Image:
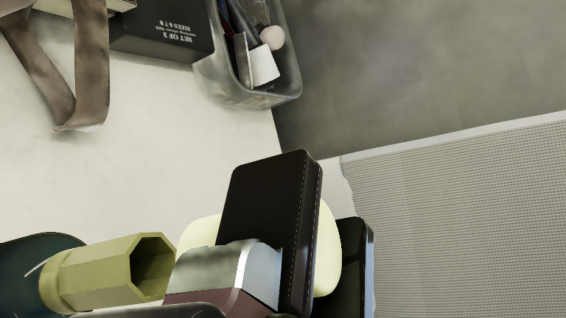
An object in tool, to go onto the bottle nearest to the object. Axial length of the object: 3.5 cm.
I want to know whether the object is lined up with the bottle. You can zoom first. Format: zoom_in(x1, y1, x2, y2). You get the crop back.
zoom_in(30, 8, 340, 318)
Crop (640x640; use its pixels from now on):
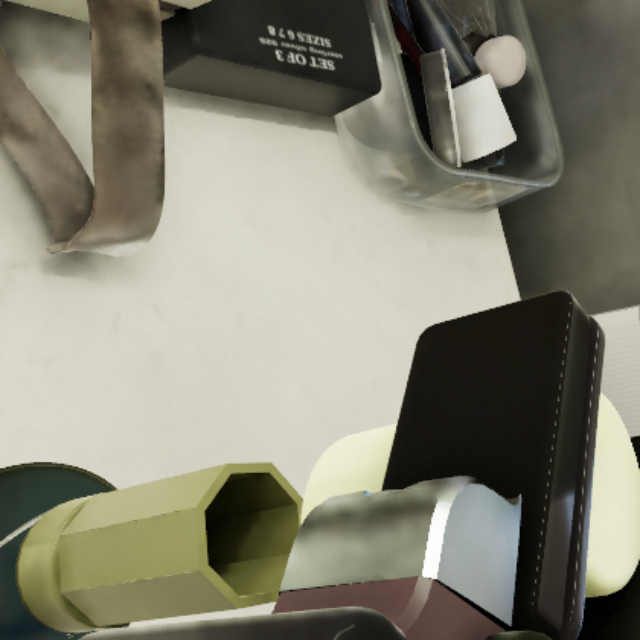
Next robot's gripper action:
Swing the object's tail end 3.1 degrees to the near side, pivoting on its leading end. Shift the object 2 mm toward the top of the picture and 2 mm to the near side. Then slide it straight on.
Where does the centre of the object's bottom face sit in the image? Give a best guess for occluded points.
(363, 528)
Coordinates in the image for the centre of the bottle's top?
(255, 533)
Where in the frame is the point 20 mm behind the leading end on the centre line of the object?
(492, 503)
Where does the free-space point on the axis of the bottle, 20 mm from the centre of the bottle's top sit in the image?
(363, 513)
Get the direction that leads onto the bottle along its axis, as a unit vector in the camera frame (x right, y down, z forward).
[-0.83, 0.24, 0.50]
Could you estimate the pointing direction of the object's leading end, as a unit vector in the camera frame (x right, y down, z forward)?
[-0.86, 0.25, 0.45]
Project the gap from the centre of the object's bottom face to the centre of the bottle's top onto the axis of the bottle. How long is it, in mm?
18 mm
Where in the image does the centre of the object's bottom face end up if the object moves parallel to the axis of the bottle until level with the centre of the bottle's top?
(269, 544)
